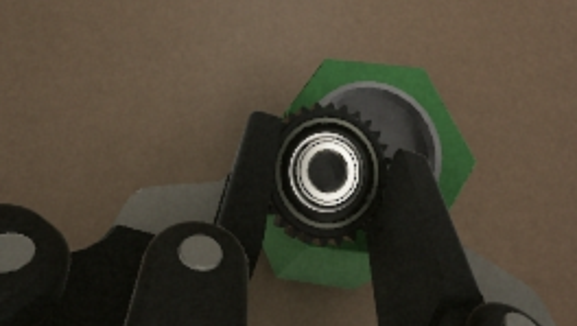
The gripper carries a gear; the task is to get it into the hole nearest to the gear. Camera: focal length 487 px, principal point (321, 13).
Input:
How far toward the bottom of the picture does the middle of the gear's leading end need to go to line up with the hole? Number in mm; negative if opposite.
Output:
-5
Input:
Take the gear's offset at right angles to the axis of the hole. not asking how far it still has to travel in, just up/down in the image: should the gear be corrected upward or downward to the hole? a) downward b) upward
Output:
b
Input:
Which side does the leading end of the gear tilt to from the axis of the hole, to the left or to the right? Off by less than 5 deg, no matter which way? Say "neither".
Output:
left
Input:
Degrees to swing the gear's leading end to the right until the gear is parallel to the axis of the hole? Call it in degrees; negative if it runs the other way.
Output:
+10
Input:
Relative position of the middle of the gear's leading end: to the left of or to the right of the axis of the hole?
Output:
left
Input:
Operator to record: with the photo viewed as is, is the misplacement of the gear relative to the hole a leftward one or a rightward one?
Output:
Leftward
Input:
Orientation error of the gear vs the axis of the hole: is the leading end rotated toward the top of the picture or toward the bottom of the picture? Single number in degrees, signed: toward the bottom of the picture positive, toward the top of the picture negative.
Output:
-3
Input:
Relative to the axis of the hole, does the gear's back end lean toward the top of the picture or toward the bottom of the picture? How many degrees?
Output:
down, 3 deg
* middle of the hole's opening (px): (370, 150)
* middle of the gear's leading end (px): (317, 173)
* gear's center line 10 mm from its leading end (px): (326, 171)
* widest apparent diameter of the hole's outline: 136 px
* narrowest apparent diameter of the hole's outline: 128 px
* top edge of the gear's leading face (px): (317, 110)
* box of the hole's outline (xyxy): [304, 87, 435, 222]
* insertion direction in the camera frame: [-0.03, 0.41, 0.91]
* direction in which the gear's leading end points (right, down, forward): [-0.20, 0.35, 0.92]
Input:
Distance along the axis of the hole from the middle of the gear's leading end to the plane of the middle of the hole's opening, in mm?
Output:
Unclear from nearly end-on: roughly 0 to 13 mm. A look from the side would help.
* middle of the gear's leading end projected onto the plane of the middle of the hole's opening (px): (316, 174)
